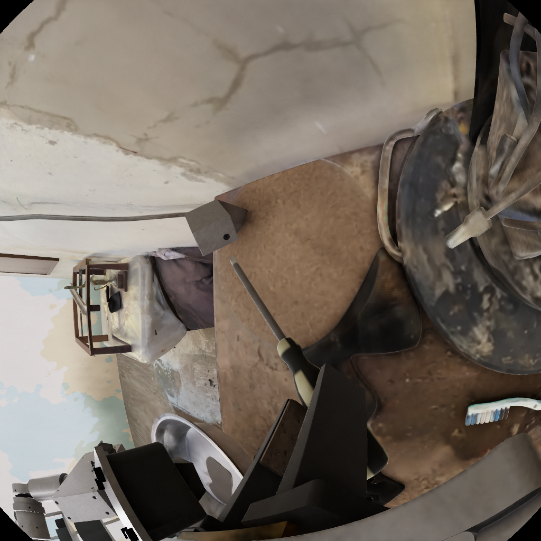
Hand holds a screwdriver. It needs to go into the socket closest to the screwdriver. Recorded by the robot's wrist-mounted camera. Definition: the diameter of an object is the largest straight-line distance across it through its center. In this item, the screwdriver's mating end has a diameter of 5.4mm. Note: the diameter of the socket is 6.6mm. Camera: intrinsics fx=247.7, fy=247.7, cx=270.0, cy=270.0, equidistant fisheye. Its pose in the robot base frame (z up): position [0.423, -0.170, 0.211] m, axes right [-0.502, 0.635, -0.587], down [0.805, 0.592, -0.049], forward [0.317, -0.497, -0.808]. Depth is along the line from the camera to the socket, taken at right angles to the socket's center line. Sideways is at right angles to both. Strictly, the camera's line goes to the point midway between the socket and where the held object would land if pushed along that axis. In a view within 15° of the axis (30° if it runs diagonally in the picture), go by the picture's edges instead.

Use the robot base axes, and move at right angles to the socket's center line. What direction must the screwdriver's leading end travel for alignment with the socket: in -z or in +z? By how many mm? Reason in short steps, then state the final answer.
Move right ≈ 6.6 mm, along [-0.83, 0.16, -0.53]
Move away from the camera ≈ 0.0 mm, along [0.56, 0.24, -0.80]
z: 6.6 × -0.53 + 0.0 × -0.8 = -3.5 mm
Answer: -z, 3.5 mm

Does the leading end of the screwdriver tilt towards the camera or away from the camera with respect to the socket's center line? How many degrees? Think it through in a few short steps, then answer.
If it were straight, the screwdriver would be seen about 37° from end-on
It's seen about 40° from end-on
Its back end leans 40 - 37 = 3° away from the camera, so its leading end points towards the camera
Answer: Towards, 3°

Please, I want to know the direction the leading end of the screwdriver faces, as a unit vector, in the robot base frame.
[-0.04, -0.97, -0.25]

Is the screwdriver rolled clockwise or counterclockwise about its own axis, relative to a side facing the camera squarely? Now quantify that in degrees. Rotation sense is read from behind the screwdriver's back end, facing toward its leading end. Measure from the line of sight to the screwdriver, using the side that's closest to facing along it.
Can't tell exactly from this view: somewhere between 52° clockwise and 5° clockwise. I'd look again from closer, or from another side.
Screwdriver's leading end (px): (229, 255)
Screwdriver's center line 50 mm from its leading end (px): (254, 295)
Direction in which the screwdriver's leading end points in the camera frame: [-0.45, -0.59, 0.67]
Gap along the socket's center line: 27.0 mm
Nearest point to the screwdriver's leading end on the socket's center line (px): (236, 251)
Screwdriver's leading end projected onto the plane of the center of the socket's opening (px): (220, 240)
